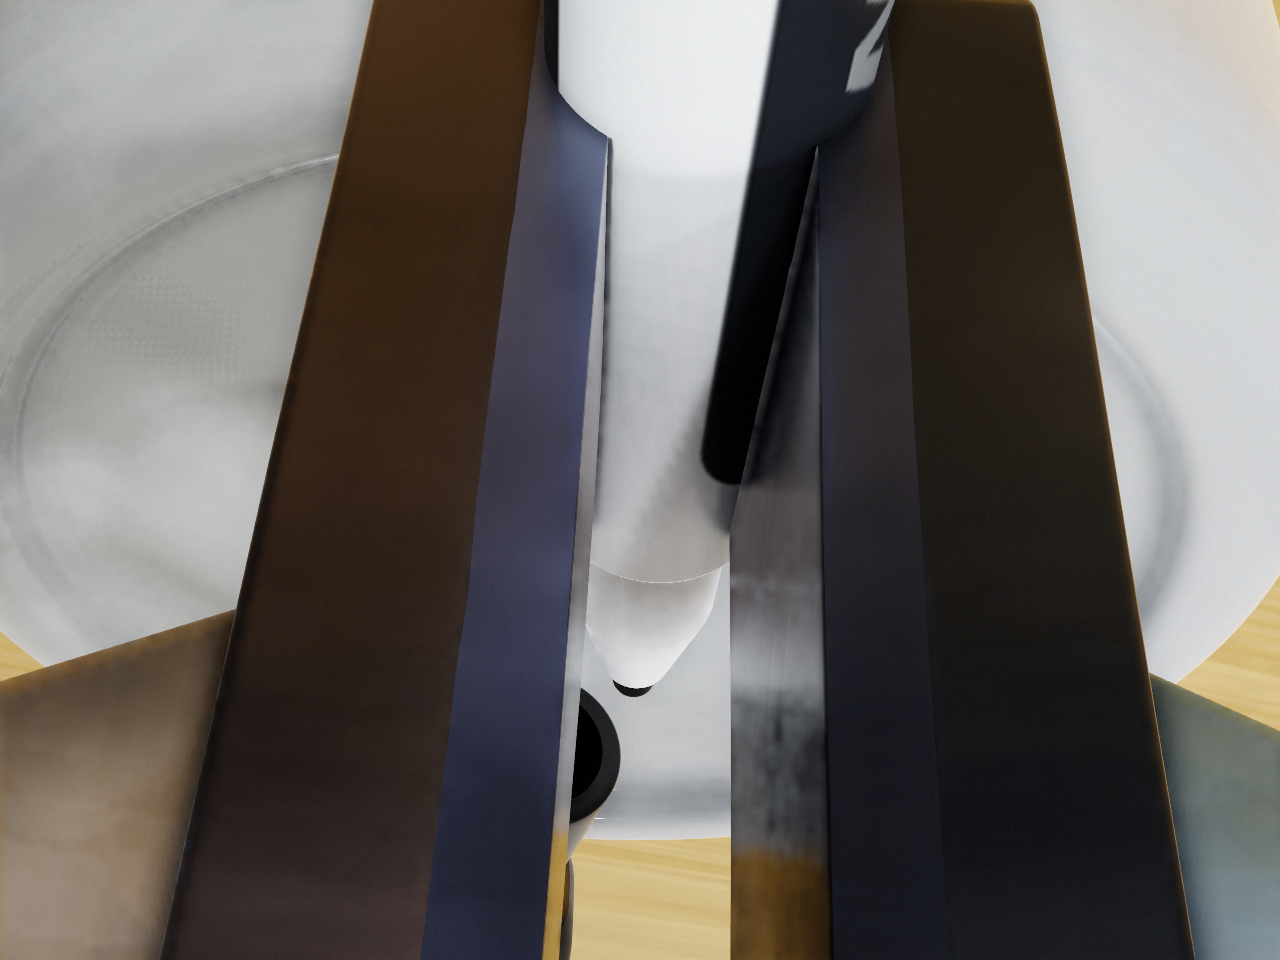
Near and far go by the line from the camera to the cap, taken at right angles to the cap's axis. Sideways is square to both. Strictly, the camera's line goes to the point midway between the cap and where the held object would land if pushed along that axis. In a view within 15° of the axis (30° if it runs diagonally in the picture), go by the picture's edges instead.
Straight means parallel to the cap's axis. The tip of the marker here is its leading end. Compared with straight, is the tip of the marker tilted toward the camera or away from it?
The tip is tilted 9° away from the camera.
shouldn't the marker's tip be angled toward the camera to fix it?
yes
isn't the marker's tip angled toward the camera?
no
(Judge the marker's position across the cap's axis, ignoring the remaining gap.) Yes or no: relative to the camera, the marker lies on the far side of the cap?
Yes
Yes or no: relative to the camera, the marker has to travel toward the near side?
Yes
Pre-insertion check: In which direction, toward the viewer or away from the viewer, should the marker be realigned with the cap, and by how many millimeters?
Toward the viewer, 3 mm
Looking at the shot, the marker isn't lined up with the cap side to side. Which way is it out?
Right
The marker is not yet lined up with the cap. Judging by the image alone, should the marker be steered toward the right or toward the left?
Toward the left
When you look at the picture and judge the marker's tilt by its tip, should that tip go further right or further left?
The tip should go further left.
